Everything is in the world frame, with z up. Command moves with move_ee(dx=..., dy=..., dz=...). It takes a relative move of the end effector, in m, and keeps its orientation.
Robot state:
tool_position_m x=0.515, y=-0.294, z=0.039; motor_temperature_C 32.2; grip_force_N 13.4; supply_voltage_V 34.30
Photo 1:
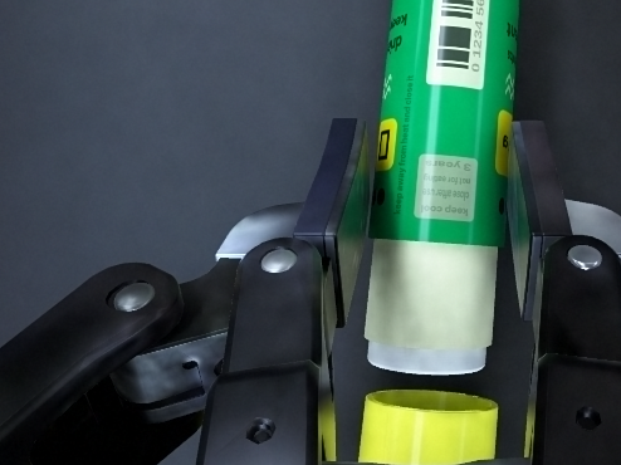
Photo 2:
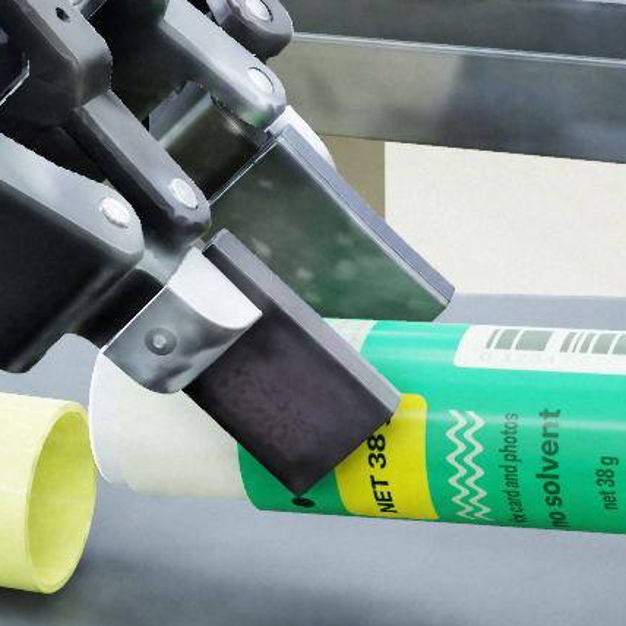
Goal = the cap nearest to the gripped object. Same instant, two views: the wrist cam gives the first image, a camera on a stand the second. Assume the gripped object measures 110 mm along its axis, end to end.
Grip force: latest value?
13.4 N
